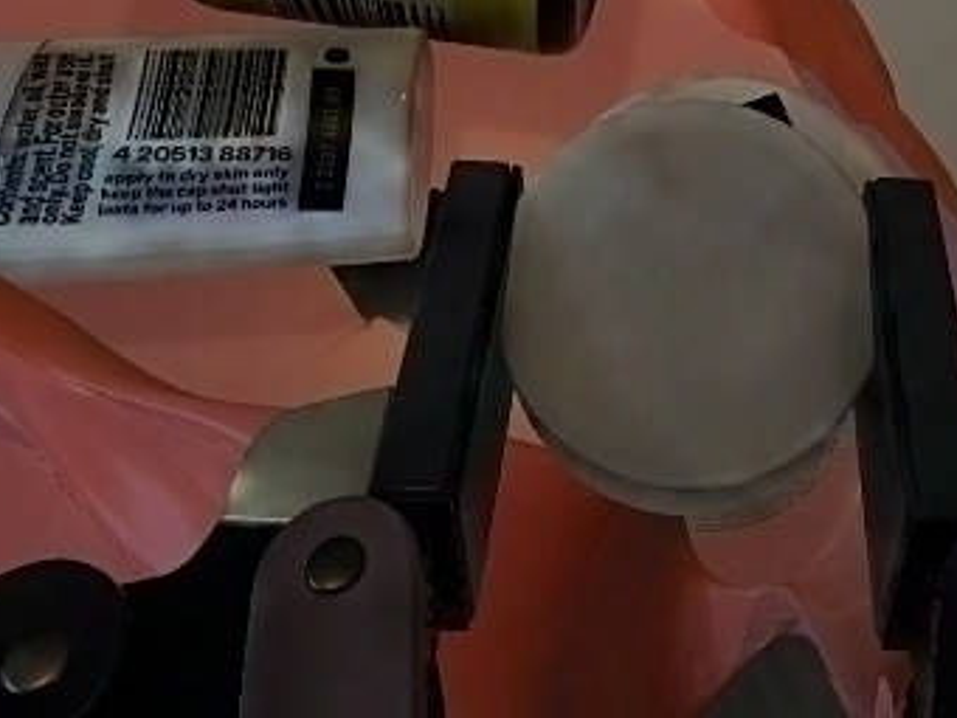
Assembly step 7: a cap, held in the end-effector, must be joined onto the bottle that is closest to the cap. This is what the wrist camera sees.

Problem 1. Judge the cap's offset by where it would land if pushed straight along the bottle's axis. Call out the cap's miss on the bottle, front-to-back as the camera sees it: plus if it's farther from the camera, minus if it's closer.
-19.9 mm
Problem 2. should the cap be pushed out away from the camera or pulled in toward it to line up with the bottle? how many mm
pushed out away from the camera, 19.9 mm
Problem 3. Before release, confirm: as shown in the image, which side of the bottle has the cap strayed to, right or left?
Left
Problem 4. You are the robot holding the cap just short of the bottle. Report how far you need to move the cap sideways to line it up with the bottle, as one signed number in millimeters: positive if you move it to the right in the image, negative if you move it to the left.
+3.3 mm
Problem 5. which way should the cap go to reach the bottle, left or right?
right
